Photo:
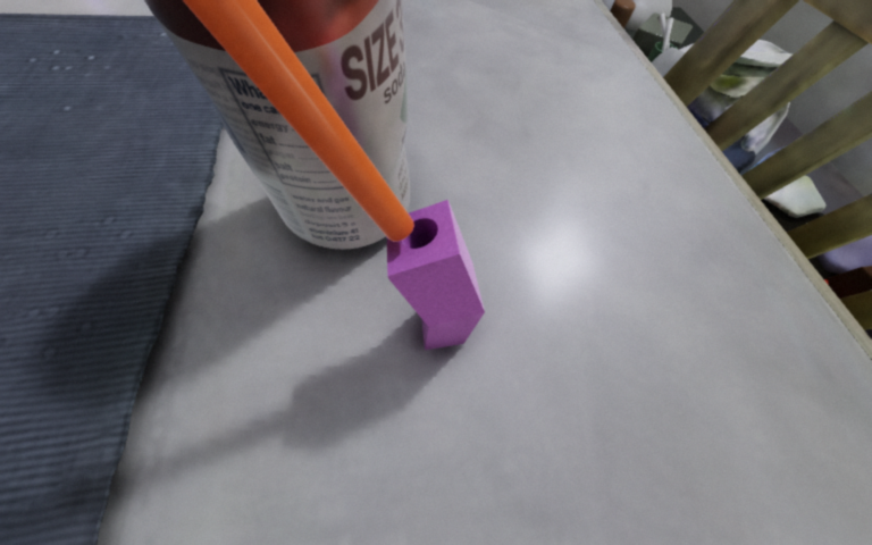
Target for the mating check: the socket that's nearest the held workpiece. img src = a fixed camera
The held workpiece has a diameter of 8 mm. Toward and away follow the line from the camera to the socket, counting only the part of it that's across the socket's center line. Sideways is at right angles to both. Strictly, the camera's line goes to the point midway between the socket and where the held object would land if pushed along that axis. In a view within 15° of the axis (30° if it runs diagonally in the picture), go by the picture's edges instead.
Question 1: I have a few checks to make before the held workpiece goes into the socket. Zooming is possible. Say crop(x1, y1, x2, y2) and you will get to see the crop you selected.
crop(300, 130, 440, 270)
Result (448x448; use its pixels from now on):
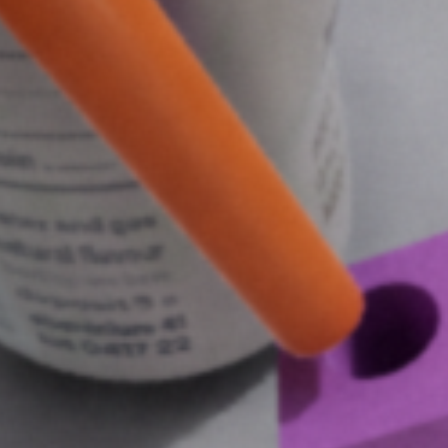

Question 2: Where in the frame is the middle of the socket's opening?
[380, 329]

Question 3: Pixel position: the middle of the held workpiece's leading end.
[322, 319]

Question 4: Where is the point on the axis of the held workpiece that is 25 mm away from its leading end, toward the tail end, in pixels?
[123, 66]

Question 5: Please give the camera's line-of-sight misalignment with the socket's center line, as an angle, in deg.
47 degrees

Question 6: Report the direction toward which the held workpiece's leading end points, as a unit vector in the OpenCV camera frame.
[0.41, 0.53, 0.75]

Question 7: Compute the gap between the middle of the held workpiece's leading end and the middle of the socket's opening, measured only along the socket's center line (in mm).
4 mm

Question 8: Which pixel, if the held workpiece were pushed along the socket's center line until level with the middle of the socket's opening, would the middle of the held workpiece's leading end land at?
[341, 350]

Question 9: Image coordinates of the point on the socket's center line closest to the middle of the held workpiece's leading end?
[362, 297]

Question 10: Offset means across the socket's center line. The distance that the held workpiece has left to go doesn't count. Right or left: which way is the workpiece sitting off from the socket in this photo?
left

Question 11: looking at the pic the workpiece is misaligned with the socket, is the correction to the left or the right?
to the right

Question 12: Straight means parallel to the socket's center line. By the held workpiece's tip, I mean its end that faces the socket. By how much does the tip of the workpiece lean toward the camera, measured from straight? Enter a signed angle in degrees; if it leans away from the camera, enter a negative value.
3°

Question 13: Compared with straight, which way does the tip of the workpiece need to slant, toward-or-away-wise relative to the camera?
Away from the camera

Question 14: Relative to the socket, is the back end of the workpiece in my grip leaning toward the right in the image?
No
